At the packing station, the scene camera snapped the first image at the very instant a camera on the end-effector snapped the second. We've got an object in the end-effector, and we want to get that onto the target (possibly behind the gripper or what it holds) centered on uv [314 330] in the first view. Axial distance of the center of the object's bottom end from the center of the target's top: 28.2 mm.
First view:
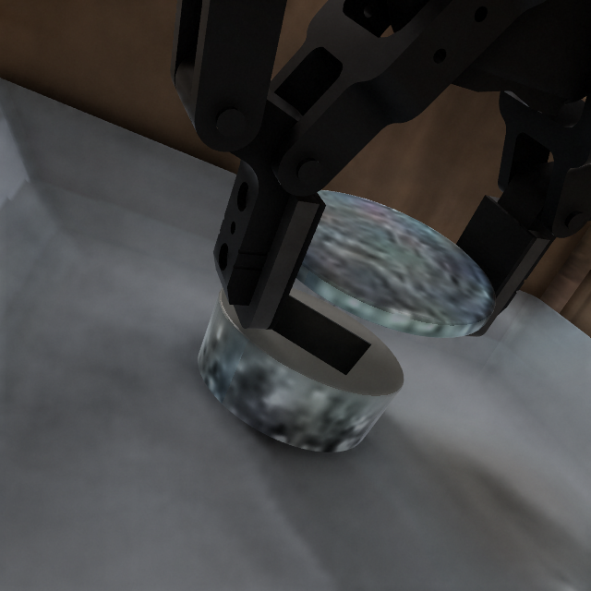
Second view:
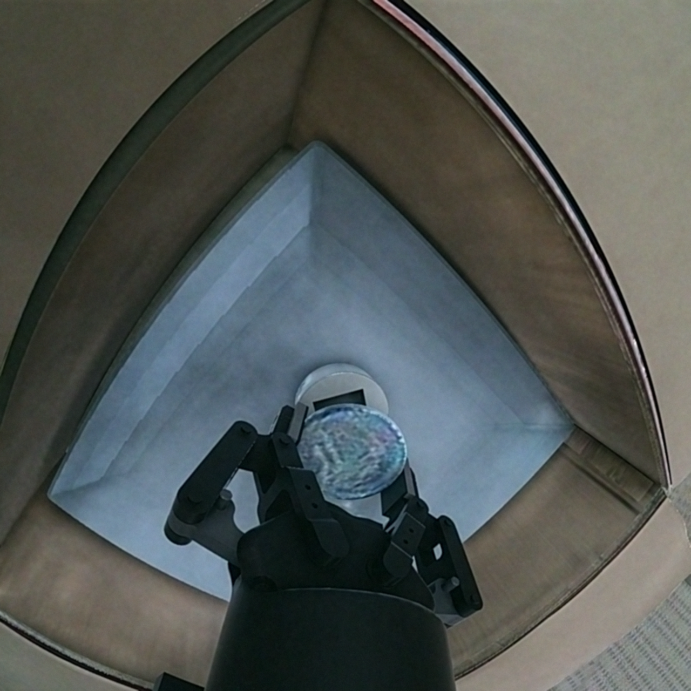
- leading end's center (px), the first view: [377, 261]
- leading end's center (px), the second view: [348, 453]
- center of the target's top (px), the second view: [343, 417]
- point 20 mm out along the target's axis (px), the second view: [350, 433]
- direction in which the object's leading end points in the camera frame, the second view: [0.01, -0.31, 0.95]
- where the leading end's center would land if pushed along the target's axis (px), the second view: [338, 428]
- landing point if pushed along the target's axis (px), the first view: [331, 346]
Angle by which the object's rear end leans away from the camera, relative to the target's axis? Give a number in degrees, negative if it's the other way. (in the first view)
-12
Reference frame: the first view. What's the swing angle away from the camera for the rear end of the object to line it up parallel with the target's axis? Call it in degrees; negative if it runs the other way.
12
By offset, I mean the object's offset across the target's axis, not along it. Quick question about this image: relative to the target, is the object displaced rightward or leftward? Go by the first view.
It's displaced rightward.
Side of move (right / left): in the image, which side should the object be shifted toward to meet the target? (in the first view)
Left
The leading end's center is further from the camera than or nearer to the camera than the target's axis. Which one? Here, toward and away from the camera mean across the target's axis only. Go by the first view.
nearer
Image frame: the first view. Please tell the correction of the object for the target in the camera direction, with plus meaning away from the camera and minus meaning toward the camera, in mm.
+5.3 mm
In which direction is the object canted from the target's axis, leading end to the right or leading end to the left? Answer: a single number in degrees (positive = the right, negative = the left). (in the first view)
3
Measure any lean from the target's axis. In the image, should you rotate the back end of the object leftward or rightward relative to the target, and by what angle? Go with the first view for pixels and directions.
Rightward, 3°
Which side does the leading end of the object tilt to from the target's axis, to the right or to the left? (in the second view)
right
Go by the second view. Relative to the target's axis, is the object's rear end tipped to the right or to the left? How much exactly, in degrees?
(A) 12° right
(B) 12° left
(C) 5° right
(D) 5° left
B
